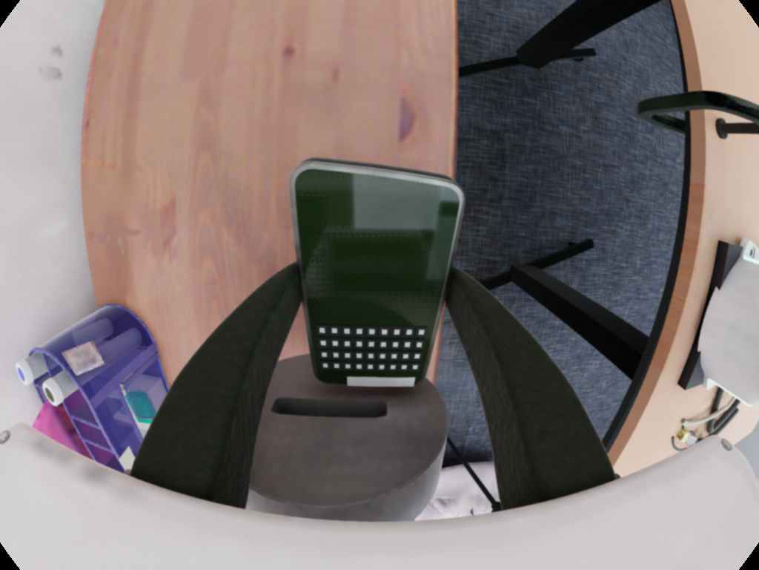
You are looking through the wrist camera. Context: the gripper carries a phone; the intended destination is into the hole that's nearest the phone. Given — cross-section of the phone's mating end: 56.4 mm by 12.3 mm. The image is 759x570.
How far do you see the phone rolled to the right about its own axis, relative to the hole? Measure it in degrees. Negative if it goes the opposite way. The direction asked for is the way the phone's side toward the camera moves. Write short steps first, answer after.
Across its leading end, its midline runs from (324, 378) to (417, 378)
Matched to the hole, that would run from (324, 377) to (417, 379)
So it's rolled about 1° to the right
=> 1

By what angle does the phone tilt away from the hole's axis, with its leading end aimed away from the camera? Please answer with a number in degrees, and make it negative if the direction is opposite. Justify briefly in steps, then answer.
If it were straight, the phone would be seen about 55° from end-on
It's seen about 41° from end-on
Its rear end leans 55 - 41 = 14° nearer to the camera, so its leading end points further from the camera
=> 14

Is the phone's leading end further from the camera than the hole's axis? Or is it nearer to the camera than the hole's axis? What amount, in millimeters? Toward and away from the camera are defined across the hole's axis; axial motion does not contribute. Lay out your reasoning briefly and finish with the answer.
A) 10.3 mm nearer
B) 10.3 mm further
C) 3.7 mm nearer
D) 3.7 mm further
Leading end at (370, 379), hole at (328, 407)
Gap along the axis ≈ 9.3 mm
Pushed straight in, it lands at (371, 393)
Its miss has a component of 12.4 px further from the camera
Scale that way ≈ 1.2 px/mm
Offset = 12.4 / 1.2 = 10.3 mm
=> B

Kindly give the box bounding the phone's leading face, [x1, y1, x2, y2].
[324, 370, 417, 387]

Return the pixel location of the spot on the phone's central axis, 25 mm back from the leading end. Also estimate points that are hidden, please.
(371, 343)

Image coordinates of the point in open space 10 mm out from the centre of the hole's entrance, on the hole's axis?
(326, 392)

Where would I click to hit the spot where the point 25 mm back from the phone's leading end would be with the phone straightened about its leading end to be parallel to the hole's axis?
(370, 335)
